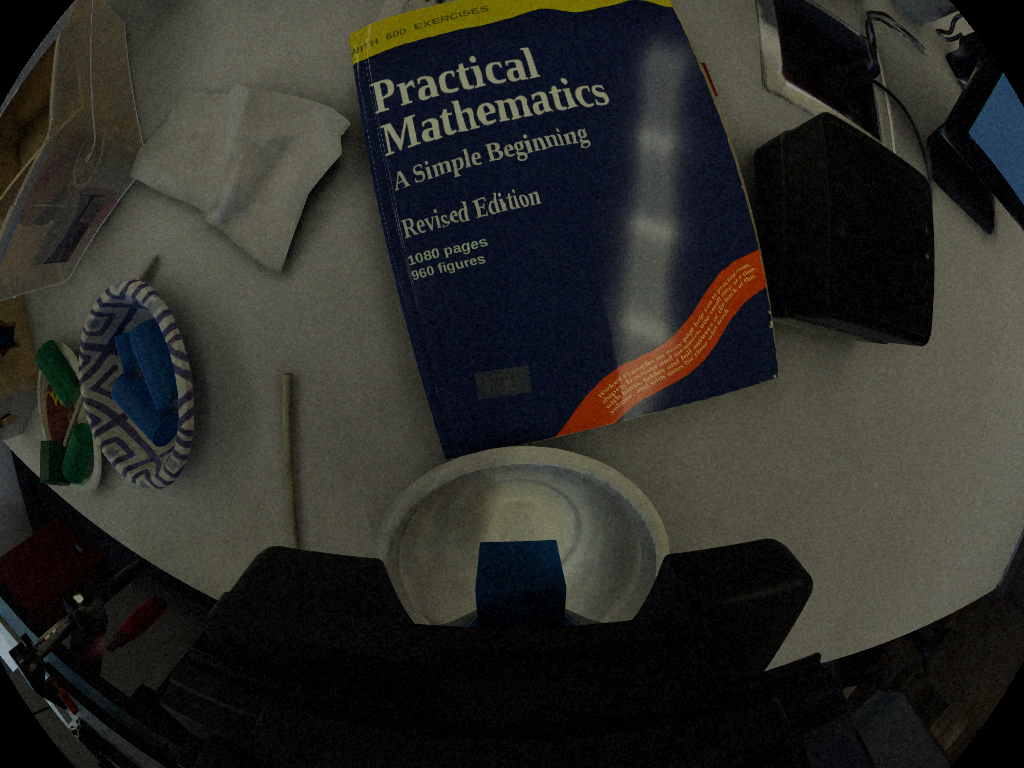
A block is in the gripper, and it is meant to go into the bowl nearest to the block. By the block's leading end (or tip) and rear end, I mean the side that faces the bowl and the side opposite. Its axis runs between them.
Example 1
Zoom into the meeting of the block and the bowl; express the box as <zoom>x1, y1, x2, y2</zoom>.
<zoom>330, 120, 840, 630</zoom>
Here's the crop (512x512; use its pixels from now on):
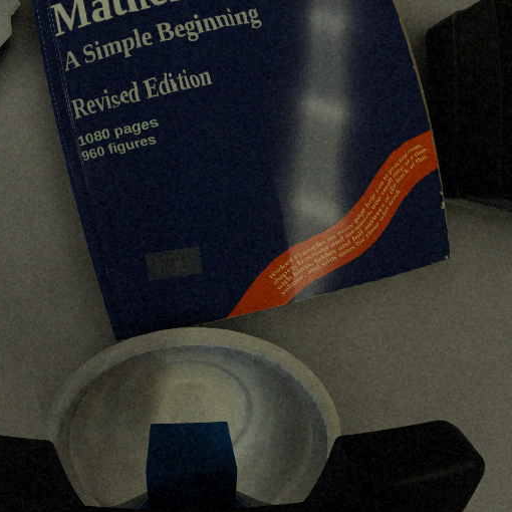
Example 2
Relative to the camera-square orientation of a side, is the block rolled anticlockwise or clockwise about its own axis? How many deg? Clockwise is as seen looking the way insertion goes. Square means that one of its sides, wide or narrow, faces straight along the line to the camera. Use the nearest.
Clockwise, 1°
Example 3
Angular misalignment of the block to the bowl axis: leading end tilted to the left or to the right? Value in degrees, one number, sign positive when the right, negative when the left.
0
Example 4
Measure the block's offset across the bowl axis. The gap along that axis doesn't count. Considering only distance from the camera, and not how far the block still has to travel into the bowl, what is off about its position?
It is too close to the camera
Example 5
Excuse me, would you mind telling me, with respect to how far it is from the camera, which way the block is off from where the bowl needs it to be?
Too near the camera
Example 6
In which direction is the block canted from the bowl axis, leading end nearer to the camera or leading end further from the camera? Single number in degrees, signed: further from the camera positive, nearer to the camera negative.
-1
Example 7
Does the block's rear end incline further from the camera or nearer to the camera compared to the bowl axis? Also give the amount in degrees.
Further, 1°
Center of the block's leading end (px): (190, 480)
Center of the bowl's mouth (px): (192, 468)
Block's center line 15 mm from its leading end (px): (191, 504)
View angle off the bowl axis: 39°
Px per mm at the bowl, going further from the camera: 1.5
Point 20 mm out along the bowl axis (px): (194, 494)
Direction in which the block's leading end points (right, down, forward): [-0.02, -0.19, 0.98]
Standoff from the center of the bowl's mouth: 31 mm
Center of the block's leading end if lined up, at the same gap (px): (195, 510)
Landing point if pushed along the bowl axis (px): (188, 439)
